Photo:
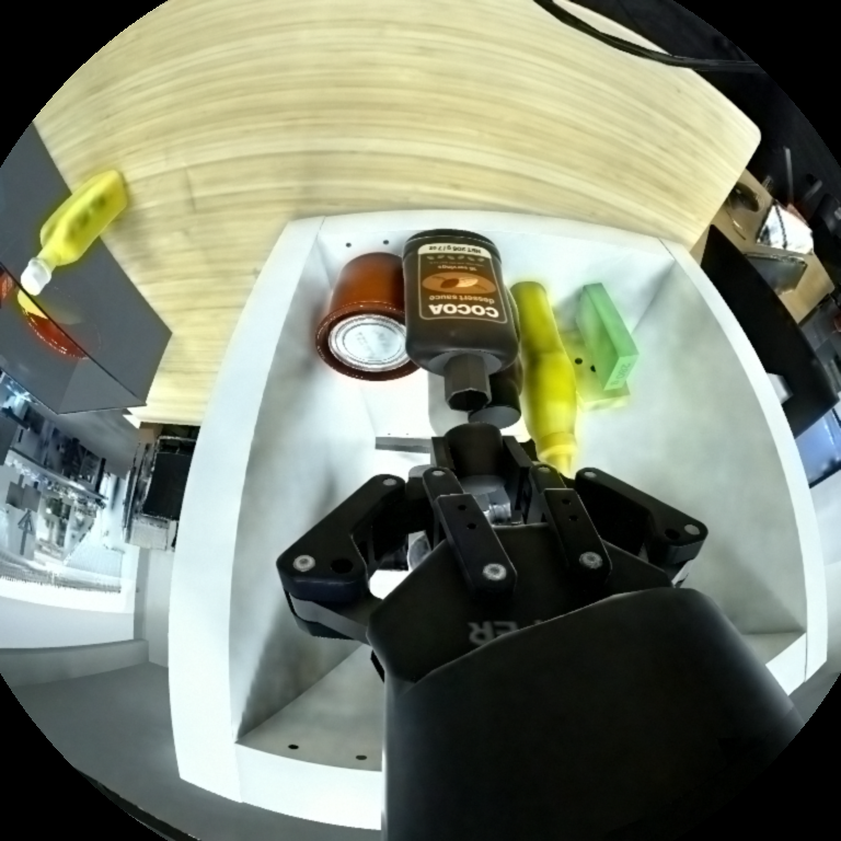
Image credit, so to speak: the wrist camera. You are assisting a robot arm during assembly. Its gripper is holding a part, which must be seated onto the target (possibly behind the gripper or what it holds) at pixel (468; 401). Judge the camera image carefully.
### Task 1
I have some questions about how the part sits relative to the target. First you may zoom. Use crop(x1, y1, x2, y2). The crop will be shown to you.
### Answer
crop(410, 350, 570, 510)
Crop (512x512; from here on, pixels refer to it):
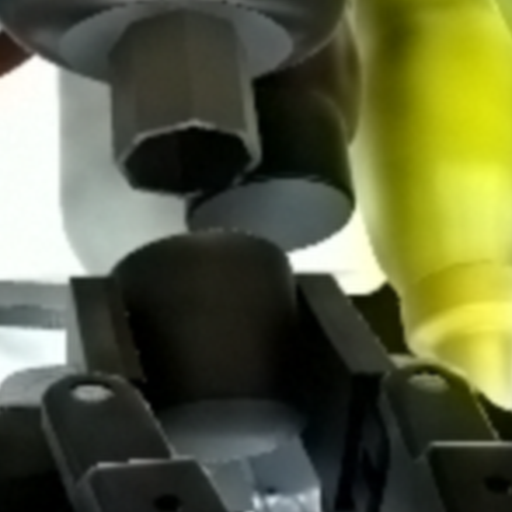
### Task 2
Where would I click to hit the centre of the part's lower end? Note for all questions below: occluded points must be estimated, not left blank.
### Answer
(198, 277)
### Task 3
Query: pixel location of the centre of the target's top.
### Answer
(187, 162)
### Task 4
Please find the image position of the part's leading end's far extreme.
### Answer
(201, 319)
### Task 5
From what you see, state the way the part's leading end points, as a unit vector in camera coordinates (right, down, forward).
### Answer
[-0.02, -0.85, 0.52]
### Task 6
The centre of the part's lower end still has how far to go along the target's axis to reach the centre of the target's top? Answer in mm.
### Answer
21.4 mm
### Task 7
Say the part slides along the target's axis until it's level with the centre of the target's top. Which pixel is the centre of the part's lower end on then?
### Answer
(188, 162)
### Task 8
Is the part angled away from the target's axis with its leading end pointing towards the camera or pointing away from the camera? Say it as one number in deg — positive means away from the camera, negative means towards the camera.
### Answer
+3
